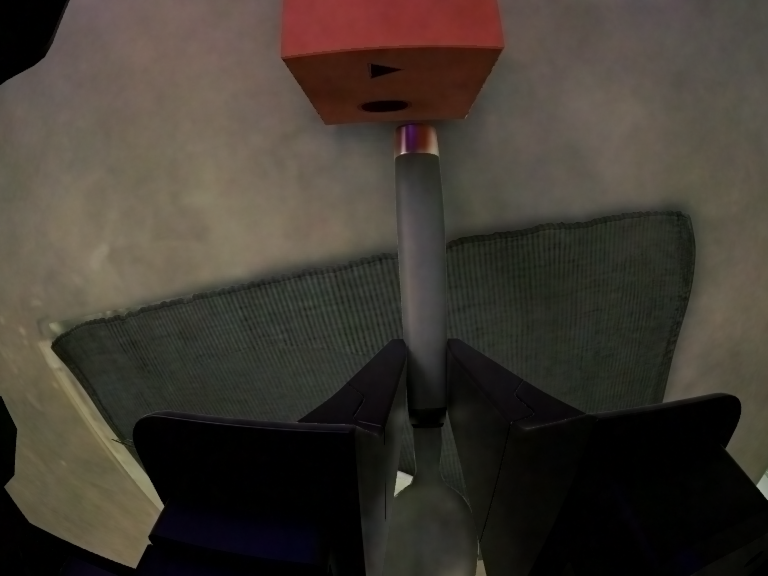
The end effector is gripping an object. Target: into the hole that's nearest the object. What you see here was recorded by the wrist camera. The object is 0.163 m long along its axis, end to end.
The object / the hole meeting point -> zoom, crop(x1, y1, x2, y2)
crop(300, 50, 520, 270)
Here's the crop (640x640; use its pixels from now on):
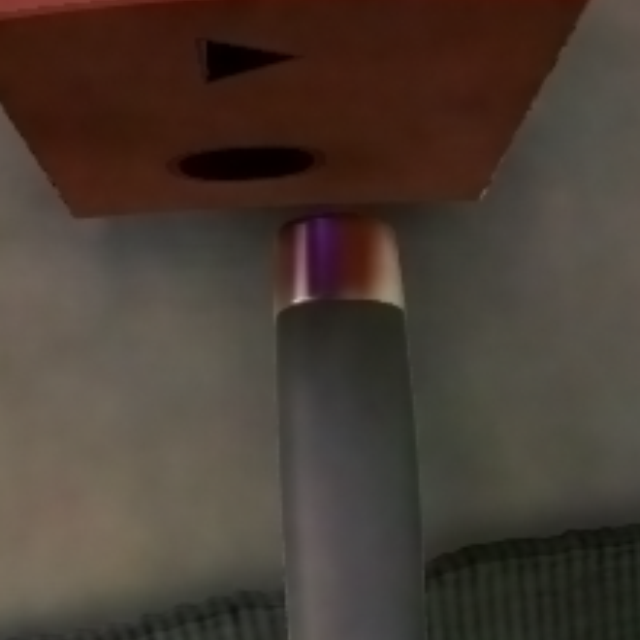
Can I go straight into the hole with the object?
Not yet. Swing the object's tail end 19 deg to the far side, pivoting on its leading end. Shift the object 0.0100 m left. Then guide it straight in.
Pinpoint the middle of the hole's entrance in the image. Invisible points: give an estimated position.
[246, 164]
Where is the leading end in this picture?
[334, 232]
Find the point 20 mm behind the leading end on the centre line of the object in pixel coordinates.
[343, 379]
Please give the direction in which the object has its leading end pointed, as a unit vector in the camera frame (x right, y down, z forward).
[-0.02, -0.98, 0.21]
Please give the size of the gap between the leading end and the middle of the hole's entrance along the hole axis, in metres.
0.0094
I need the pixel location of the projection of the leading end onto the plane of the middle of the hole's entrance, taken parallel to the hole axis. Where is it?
[329, 159]
